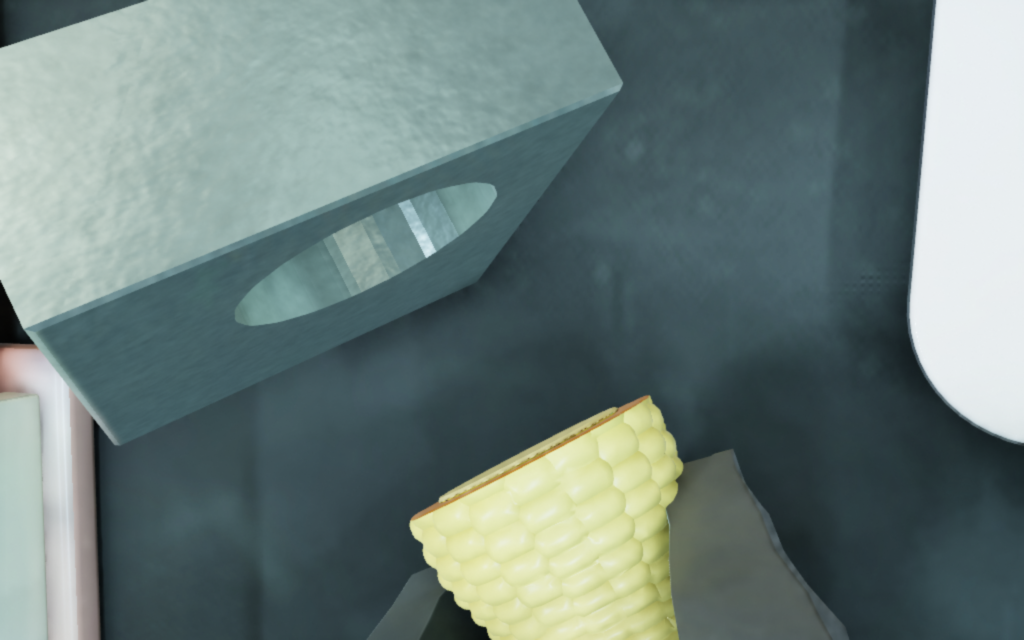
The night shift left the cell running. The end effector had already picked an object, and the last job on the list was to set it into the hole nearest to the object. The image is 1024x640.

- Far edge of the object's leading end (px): [522, 450]
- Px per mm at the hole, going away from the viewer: 1.6
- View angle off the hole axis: 77.2°
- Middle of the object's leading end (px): [526, 452]

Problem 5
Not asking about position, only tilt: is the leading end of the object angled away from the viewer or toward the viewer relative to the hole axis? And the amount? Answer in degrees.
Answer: Toward, 1.4°
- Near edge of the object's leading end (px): [531, 454]

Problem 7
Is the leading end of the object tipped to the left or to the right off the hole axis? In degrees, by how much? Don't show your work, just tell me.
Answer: Right, 0.3°
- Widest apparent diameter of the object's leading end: 272 px
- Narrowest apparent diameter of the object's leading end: 7 px
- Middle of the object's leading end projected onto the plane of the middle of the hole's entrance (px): [415, 237]

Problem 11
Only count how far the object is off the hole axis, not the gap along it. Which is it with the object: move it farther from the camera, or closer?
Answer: Move it closer to the camera, 2.5 mm.

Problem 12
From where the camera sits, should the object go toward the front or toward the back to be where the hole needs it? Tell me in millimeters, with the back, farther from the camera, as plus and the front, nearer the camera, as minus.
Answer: -2.5 mm
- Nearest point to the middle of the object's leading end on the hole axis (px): [481, 476]
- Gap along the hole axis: 34.6 mm
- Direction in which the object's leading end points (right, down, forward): [-0.46, -0.88, 0.09]
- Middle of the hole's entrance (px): [369, 257]
